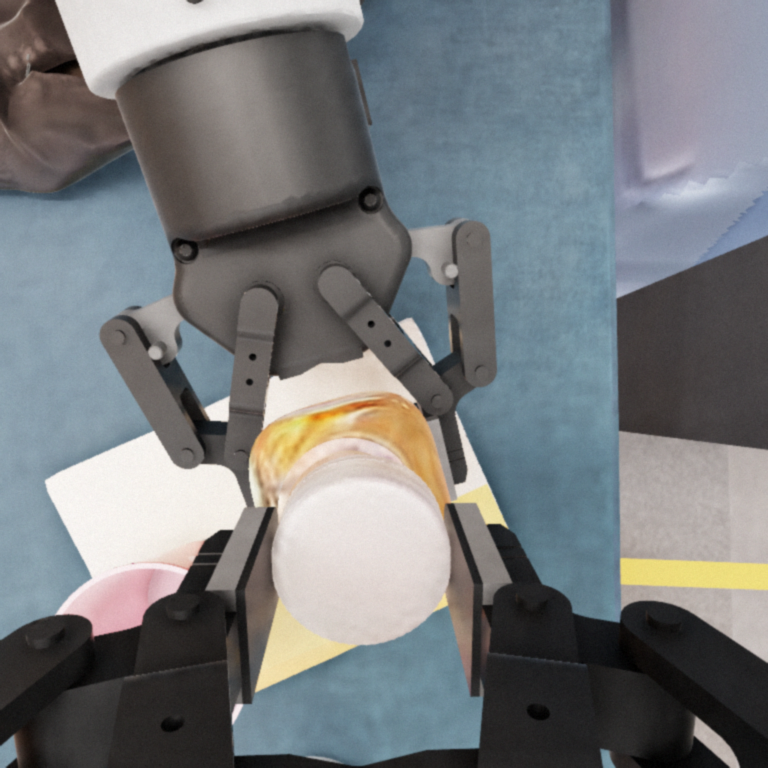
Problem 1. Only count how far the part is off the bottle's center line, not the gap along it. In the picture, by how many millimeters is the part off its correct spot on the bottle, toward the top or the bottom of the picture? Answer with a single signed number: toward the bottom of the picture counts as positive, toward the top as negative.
+2 mm

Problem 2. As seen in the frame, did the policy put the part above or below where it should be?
Below

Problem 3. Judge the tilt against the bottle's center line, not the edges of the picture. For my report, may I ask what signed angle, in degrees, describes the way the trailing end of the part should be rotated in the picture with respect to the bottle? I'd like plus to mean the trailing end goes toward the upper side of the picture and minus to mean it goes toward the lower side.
+13°

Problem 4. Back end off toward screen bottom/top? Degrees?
Toward screen bottom, 13°

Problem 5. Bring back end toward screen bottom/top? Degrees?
Toward screen top, 13°

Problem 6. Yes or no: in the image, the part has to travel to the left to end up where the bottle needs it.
Yes
